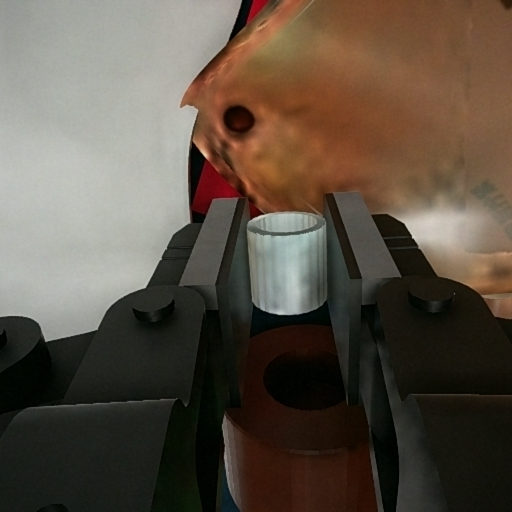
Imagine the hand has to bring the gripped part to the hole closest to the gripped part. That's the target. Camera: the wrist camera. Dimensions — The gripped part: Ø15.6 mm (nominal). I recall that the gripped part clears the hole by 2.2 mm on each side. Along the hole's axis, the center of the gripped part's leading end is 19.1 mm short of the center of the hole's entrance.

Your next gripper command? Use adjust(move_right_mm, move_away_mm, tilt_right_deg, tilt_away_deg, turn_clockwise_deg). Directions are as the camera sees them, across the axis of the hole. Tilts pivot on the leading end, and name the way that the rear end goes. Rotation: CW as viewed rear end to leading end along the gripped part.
adjust(3.7, -1.8, 1, -5, 0)
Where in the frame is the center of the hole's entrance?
x=308, y=376
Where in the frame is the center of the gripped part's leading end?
x=289, y=298
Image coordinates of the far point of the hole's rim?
x=307, y=348
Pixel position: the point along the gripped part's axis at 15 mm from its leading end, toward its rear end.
x=286, y=229
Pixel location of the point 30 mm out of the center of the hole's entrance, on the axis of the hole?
x=307, y=255
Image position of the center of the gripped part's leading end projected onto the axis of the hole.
x=307, y=303
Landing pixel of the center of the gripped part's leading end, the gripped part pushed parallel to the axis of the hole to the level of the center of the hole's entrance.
x=291, y=371
